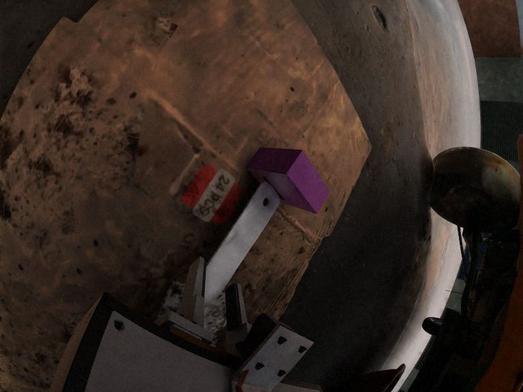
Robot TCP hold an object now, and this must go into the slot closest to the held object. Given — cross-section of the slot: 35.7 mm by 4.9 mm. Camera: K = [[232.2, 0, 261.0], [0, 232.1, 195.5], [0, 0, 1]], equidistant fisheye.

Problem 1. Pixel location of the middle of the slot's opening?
(274, 188)
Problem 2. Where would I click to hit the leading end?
(274, 189)
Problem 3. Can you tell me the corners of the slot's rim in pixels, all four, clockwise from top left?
(261, 176), (265, 177), (285, 200), (282, 199)
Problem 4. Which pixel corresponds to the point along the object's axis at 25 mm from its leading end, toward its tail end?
(259, 211)
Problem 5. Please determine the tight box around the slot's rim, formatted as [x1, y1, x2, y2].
[261, 176, 285, 200]
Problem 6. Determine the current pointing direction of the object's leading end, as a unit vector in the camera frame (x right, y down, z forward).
[0.53, -0.78, 0.33]
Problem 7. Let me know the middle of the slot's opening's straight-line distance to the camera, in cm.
21.6 cm
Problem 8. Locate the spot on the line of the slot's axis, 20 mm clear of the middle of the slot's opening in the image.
(262, 206)
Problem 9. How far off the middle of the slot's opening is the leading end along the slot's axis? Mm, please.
1.0 mm
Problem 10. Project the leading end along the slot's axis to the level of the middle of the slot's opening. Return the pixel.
(274, 188)
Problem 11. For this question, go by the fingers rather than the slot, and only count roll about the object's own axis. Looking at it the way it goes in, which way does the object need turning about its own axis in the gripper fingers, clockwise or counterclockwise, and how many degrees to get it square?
19° counterclockwise
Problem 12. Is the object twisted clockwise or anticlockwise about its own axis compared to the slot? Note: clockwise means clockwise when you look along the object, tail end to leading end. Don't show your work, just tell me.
Clockwise
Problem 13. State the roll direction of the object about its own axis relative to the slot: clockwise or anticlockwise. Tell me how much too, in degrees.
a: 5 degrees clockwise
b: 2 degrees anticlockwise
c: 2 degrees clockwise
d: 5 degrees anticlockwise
a
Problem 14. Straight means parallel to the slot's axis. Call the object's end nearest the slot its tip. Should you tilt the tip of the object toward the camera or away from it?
toward
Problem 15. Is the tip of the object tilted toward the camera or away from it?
away
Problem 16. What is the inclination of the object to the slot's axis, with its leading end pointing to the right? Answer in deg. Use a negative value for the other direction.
-1
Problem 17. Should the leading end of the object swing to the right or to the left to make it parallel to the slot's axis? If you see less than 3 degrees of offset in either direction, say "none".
none
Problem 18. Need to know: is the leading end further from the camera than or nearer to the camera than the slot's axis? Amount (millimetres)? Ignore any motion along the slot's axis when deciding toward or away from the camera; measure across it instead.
Can't tell exactly from this view: probably between 6.0 mm nearer and 8.0 mm further. I'd look again from closer, or from another side.
